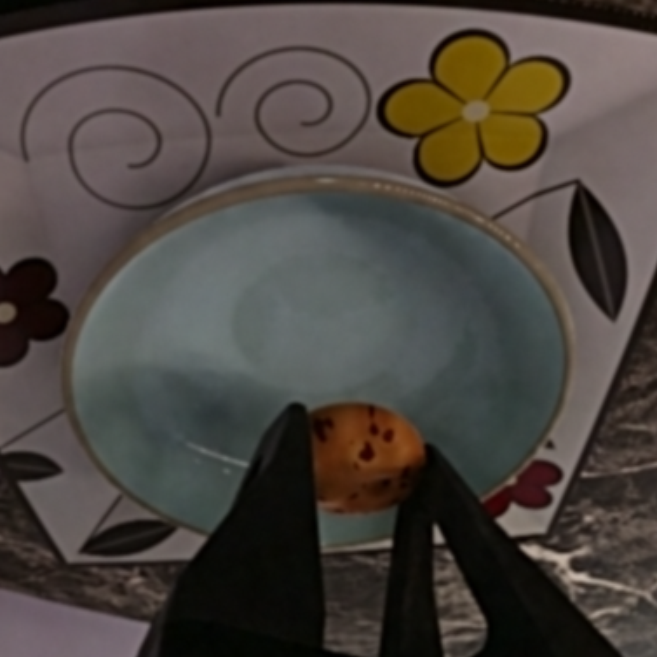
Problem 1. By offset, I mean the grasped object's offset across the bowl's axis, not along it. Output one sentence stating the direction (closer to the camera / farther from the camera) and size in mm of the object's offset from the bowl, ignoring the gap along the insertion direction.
The object is 11.0 mm farther from the camera.
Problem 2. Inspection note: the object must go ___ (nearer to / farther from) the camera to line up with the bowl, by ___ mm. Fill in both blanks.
Nearer to, 11.0 mm
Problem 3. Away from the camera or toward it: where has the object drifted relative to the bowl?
Away from it
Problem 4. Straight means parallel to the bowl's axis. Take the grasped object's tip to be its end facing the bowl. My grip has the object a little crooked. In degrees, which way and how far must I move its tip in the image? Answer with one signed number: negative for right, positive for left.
6°
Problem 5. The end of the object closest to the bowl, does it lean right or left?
It leans right.
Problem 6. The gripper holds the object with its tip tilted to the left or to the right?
The tip is tilted to the right.
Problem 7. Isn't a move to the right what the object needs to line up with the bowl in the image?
No
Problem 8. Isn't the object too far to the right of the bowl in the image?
Yes
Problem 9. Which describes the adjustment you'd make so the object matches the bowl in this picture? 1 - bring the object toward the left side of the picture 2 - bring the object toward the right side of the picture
1
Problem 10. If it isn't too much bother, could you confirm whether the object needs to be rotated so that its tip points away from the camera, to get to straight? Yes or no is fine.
No
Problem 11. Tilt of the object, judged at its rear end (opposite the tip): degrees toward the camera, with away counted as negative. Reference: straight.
5°
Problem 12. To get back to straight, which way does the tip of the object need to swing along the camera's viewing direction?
Toward the camera
